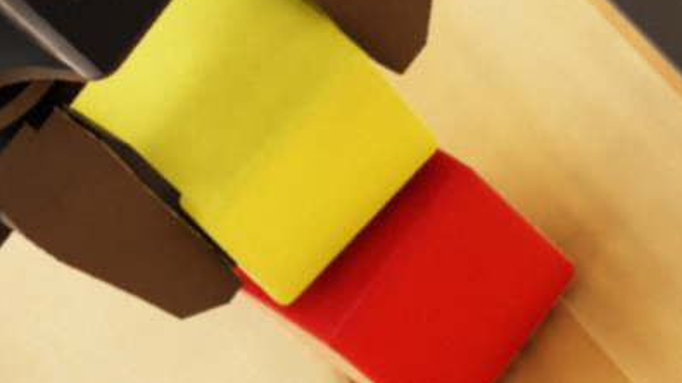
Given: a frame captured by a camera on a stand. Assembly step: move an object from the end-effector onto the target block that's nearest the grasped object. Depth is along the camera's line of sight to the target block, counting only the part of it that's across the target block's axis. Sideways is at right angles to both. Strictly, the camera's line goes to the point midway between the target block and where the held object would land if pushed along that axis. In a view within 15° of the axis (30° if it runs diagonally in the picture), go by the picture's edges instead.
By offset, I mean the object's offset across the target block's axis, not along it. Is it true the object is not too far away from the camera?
No
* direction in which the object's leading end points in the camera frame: [0.37, 0.42, 0.83]
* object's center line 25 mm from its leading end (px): (225, 88)
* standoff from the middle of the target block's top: 6.1 mm
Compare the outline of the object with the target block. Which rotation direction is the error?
Clockwise
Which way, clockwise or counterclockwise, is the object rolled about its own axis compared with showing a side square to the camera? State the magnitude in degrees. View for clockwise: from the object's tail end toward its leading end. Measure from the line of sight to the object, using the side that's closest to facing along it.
counterclockwise, 5°
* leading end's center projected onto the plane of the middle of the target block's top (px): (320, 188)
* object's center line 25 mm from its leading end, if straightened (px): (189, 69)
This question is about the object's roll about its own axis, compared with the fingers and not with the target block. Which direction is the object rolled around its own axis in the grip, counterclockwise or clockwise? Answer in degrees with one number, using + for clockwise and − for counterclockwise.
6
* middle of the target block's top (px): (334, 214)
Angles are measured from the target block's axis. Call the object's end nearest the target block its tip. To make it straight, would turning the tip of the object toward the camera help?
Yes
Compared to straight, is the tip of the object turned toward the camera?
No
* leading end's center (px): (295, 165)
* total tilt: 16°
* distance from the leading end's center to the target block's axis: 5.6 mm
